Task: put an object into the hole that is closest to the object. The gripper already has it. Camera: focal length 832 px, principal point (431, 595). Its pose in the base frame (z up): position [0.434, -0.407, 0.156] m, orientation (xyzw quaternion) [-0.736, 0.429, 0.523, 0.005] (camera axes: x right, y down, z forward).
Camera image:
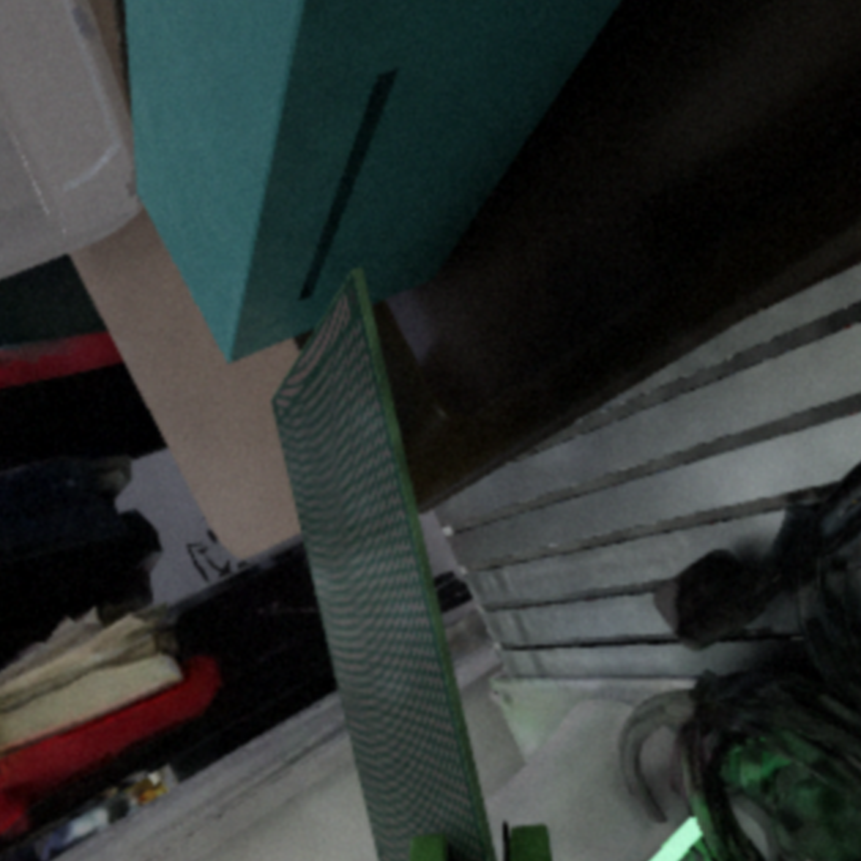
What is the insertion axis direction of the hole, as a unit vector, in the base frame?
[0.58, 0.82, 0.00]
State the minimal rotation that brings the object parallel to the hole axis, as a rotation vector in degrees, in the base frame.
[11, -8, 6]
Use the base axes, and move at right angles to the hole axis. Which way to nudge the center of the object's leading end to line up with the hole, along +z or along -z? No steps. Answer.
-z
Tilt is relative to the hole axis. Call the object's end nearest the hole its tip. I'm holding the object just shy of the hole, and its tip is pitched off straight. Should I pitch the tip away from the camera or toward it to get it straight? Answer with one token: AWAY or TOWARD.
TOWARD
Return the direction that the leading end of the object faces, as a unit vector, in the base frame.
[0.64, 0.73, -0.24]
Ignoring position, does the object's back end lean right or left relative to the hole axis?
Left
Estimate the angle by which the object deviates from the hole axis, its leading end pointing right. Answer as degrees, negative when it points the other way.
15
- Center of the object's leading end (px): (306, 348)
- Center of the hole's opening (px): (336, 211)
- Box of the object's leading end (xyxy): [270, 267, 362, 399]
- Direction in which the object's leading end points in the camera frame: [-0.22, -0.97, -0.05]
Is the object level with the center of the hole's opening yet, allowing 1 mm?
No
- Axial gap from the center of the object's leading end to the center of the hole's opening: 22 mm
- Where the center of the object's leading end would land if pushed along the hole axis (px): (255, 250)
